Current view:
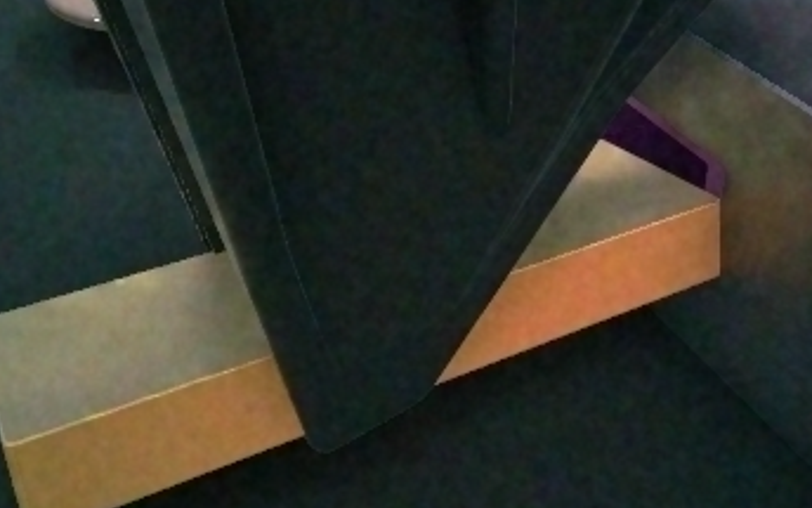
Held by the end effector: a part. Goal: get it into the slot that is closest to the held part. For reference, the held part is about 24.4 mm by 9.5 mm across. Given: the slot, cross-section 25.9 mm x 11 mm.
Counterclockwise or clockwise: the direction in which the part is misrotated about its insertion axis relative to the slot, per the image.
counterclockwise
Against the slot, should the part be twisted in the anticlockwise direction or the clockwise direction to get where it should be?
clockwise
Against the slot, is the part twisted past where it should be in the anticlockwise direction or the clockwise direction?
anticlockwise
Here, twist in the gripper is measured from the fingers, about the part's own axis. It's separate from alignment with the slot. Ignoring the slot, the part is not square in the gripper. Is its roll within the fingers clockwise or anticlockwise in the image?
Anticlockwise
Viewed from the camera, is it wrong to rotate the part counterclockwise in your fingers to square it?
Yes
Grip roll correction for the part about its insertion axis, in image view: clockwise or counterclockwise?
clockwise
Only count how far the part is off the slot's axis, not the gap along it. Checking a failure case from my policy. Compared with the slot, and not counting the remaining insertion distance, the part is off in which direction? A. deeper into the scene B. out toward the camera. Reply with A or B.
B
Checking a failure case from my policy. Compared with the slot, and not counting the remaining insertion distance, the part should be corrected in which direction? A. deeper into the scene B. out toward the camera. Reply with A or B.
A
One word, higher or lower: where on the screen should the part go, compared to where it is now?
higher
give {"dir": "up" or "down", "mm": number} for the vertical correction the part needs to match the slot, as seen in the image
{"dir": "up", "mm": 7}
